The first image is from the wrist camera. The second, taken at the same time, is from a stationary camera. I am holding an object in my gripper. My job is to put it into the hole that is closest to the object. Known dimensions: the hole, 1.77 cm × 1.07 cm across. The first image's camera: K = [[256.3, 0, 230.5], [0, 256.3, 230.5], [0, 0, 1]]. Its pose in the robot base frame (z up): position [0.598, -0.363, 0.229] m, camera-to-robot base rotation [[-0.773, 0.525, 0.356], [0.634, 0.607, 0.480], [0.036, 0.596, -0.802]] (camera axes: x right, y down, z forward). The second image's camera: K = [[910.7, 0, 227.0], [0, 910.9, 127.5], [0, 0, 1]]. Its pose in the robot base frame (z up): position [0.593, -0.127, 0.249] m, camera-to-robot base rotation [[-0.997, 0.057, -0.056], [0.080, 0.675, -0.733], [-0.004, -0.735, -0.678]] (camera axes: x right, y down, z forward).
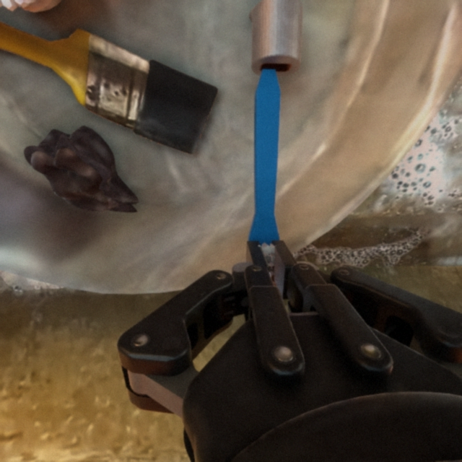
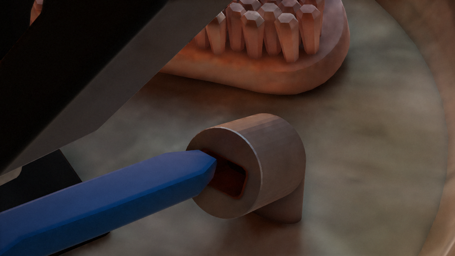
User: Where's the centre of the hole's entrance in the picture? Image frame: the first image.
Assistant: (275, 67)

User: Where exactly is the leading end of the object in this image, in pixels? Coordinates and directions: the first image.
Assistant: (268, 71)

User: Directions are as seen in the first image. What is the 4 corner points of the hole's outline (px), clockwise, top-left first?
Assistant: (262, 63), (291, 63), (287, 71), (260, 71)

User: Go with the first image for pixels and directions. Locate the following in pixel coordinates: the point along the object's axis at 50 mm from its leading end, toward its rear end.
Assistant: (265, 154)

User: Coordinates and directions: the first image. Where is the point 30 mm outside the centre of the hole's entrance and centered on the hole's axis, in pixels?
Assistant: (273, 118)

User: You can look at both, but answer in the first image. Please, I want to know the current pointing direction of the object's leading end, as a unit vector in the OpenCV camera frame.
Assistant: [0.00, -0.98, -0.19]

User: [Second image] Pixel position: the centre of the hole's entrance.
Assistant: (220, 173)

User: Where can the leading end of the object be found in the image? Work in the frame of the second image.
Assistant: (205, 165)

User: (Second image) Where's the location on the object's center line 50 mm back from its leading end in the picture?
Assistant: (104, 203)

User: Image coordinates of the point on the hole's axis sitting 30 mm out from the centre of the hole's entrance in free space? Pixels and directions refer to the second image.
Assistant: (165, 193)

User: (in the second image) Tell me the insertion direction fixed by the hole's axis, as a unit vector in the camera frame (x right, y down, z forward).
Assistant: [0.53, -0.16, 0.83]

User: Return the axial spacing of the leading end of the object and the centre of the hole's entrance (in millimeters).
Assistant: 2.6 mm

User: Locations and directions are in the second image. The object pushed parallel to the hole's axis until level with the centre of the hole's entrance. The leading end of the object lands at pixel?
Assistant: (209, 163)

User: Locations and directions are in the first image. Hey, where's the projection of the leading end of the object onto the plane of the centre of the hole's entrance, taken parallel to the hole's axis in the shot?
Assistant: (268, 66)

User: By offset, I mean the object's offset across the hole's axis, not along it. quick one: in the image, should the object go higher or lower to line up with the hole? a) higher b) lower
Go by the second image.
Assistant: b

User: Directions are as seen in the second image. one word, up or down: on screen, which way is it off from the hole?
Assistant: up

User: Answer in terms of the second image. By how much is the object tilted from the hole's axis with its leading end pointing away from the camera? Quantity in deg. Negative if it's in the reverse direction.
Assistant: 0

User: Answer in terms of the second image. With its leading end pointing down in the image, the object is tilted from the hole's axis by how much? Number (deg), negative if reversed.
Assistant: -1

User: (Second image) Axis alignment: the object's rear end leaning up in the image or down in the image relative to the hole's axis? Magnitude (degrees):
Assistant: down, 1°

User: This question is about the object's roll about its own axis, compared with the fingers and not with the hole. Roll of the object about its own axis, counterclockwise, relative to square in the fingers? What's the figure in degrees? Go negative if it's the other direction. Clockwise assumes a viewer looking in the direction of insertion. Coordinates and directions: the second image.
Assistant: 1

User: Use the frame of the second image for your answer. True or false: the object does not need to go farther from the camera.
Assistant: True

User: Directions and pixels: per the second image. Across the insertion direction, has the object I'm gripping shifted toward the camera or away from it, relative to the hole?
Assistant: It has shifted away from the camera.
